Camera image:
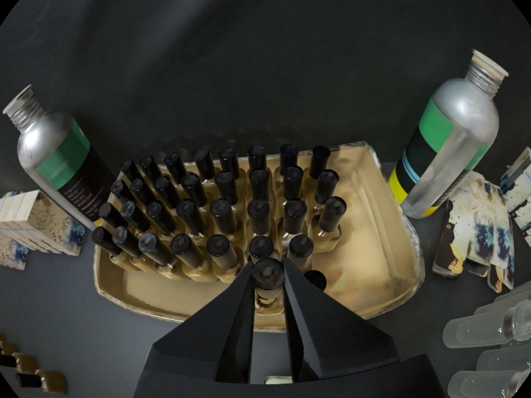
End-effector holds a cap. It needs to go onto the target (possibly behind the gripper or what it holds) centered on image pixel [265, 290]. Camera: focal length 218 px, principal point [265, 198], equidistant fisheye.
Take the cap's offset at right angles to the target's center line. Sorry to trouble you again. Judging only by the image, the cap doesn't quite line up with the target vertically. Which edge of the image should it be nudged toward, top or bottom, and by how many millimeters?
Bottom, 2 mm

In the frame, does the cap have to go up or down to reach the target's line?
It has to go down in the frame.

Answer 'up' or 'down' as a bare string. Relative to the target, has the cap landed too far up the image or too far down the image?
up

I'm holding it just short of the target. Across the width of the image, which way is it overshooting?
To the right.

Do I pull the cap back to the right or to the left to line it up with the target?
left
